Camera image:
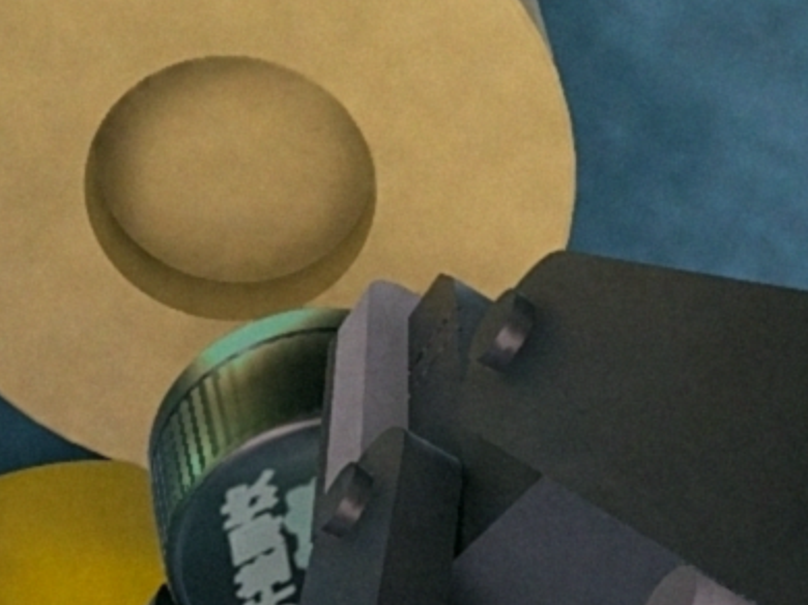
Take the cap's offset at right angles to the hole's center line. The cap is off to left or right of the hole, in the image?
Right
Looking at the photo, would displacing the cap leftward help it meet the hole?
Yes
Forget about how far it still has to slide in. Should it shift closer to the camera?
Yes
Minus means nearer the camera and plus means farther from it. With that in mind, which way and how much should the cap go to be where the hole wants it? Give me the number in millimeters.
-9.6 mm
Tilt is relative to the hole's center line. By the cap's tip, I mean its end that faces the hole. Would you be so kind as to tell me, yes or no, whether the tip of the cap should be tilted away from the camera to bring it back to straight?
Yes
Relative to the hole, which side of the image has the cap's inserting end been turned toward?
Left
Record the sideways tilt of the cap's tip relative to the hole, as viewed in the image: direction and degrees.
Left, 12°
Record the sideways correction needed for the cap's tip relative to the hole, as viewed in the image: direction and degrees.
Right, 12°
